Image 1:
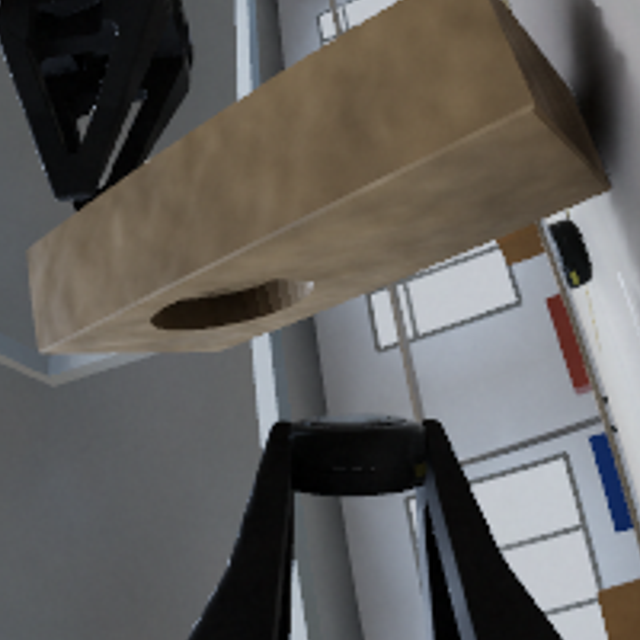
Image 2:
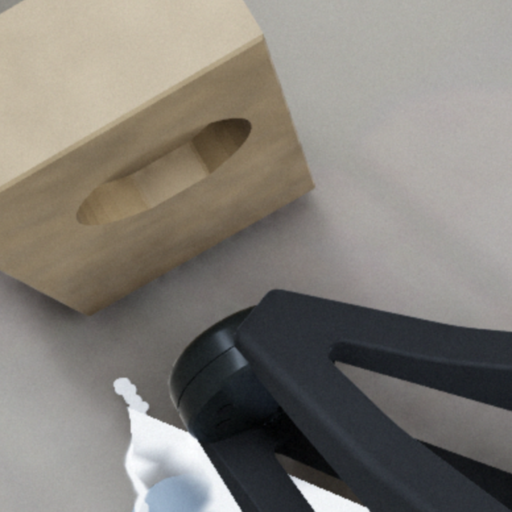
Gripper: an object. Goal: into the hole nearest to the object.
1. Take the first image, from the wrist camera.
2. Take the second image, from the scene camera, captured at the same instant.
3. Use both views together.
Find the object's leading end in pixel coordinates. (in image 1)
[353, 417]
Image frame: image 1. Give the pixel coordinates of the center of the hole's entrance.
[233, 306]
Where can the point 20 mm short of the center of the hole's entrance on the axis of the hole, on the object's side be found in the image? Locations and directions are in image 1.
[255, 399]
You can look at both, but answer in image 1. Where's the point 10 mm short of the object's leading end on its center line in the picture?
[354, 467]
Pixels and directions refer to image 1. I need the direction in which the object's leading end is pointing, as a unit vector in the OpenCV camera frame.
[-0.02, -0.97, 0.22]
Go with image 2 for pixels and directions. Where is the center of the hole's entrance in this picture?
[164, 173]
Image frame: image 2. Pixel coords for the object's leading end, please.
[230, 339]
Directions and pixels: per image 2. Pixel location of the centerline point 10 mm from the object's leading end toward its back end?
[257, 384]
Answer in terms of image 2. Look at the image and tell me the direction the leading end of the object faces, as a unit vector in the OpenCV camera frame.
[-0.42, -0.73, 0.53]
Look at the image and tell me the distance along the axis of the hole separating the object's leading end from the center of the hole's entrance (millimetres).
28.5 mm
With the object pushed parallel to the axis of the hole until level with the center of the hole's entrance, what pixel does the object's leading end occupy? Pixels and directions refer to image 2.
[157, 207]
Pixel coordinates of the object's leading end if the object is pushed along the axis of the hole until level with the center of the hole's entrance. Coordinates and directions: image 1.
[315, 279]
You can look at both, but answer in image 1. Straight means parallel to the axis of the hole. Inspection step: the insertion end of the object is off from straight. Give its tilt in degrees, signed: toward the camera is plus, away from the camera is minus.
7.7°
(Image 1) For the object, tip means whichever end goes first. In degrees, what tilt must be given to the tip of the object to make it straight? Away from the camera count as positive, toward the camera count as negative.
+7.7°
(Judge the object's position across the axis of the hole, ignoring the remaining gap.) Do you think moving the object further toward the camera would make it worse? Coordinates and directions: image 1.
Yes
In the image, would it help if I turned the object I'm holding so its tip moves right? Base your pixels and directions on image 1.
No
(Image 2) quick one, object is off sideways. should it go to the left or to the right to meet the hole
to the right
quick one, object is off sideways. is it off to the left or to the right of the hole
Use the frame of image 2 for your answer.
to the left
